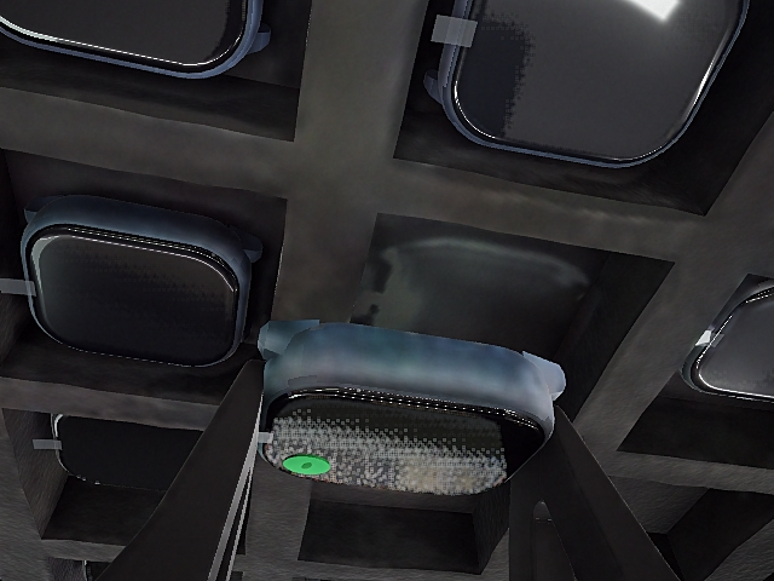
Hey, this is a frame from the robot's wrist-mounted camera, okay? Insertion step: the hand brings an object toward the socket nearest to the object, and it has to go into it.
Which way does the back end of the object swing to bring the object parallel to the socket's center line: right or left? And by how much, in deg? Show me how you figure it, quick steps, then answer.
Leading end at (399, 375)
10 mm back along its center line: (397, 428)
If it were straight, that would be at (401, 421)
The difference has a component of 5.5 px left
At about 6.14 px/mm, that's 5.5 / 6.14 = 0.9 mm
Its back end leans asin(0.9 / 10) = 5° that way, so its leading end points right
=> Right, 5°
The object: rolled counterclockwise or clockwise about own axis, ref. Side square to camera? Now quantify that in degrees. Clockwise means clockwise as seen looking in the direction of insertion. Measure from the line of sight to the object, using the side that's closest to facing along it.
Clockwise, 12°
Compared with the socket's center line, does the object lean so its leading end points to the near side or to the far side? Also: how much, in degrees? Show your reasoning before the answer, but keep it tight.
If it were straight, the object would be seen about 48° from end-on
It's seen about 61° from end-on
Its back end leans 61 - 48 = 13° to the far side, so its leading end points to the near side
=> Near side, 13°
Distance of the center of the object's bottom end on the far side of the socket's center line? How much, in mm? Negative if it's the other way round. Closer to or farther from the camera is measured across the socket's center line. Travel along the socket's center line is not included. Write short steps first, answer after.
Leading end at (399, 375), socket at (482, 347)
Gap along the axis ≈ 20.1 mm
Pushed straight in, it lands at (396, 298)
Its miss has a component of 58.5 px to the near side
Scale that way ≈ 3.54 px/mm
Offset = 58.5 / 3.54 = 16.5 mm
=> -16.5
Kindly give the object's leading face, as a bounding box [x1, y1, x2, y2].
[280, 306, 541, 427]
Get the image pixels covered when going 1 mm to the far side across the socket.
3.3
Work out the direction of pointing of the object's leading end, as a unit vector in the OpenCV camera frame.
[0.04, -0.80, 0.60]
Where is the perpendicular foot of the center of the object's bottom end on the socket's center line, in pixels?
(496, 424)
